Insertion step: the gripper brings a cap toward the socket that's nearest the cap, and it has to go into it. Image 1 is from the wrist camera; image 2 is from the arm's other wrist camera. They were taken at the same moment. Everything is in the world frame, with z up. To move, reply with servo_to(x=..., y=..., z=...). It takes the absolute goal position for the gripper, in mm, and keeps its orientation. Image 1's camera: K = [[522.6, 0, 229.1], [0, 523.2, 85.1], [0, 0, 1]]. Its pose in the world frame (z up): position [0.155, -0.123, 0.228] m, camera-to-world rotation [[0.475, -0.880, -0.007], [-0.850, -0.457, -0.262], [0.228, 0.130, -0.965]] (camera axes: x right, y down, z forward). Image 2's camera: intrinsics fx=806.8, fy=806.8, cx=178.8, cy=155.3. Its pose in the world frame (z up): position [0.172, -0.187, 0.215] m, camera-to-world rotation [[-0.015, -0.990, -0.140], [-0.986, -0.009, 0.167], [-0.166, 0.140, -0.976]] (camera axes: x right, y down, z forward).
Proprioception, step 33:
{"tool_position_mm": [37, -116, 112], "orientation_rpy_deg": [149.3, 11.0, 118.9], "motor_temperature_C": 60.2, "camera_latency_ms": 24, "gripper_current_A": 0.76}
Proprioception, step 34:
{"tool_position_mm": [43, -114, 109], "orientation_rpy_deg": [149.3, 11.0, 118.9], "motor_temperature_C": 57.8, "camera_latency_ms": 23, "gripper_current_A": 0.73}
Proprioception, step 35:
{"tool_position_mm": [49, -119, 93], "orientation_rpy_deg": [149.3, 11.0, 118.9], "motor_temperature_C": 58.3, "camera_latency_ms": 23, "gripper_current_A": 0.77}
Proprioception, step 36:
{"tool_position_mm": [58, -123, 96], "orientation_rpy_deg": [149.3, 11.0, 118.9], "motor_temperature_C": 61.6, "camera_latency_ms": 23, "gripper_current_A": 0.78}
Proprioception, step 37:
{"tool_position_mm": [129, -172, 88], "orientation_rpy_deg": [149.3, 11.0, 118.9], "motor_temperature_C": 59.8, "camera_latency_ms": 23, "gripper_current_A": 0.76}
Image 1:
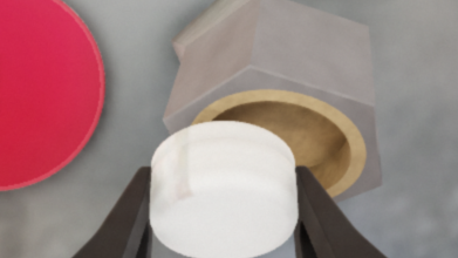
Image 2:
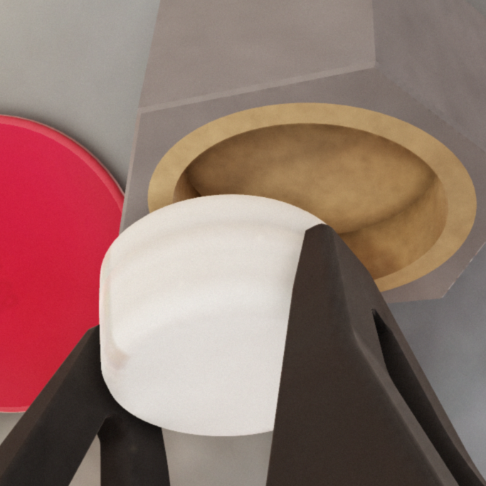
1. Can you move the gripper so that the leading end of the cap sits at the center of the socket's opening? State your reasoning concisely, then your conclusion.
Now at [129, -172, 88]
Move by [10, -14, -3]
x: 129 + 10 = 139
y: -172 - 14 = -186
z: 88 - 3 = 85
=> servo_to(x=139, y=-186, z=85)
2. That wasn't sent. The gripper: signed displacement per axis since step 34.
[86, -58, -21]
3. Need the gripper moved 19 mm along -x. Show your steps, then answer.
Now at [129, -172, 88]
Move by [-19, 0, 0]
x: 129 - 19 = 110
y: -172 + 0 = -172
z: 88 + 0 = 88
=> servo_to(x=110, y=-172, z=88)
